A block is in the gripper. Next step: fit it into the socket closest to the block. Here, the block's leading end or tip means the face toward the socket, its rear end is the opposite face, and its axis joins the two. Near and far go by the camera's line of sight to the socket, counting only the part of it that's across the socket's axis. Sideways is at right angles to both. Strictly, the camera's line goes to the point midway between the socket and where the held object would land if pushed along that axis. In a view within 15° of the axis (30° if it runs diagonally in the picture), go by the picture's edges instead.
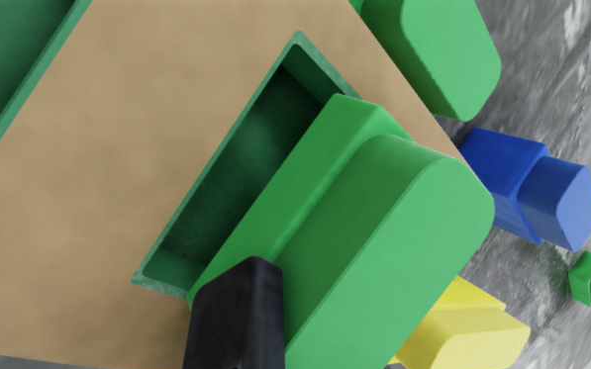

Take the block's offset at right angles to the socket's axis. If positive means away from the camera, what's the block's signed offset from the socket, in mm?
+12.7 mm

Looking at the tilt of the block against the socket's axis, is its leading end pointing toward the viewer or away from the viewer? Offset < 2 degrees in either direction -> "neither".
Away

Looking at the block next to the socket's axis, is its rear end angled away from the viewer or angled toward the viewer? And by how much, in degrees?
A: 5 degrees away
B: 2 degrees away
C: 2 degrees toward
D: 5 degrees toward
D

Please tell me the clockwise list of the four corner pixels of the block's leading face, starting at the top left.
(335, 90), (404, 158), (274, 330), (183, 297)

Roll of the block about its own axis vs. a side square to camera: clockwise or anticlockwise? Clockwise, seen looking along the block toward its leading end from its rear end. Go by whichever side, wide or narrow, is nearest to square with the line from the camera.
Anticlockwise

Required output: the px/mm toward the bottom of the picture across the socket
3.9

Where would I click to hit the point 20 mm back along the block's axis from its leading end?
(340, 262)

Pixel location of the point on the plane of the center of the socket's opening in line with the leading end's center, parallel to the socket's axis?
(293, 216)

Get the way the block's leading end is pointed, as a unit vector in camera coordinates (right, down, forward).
[-0.42, -0.38, 0.82]

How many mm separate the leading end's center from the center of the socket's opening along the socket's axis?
4.4 mm

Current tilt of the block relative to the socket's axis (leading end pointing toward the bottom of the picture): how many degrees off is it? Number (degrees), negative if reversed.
-5

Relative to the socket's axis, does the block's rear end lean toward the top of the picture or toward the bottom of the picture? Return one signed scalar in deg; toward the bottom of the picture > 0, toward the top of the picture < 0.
5

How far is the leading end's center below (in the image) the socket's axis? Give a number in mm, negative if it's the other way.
1.6

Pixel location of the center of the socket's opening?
(266, 189)
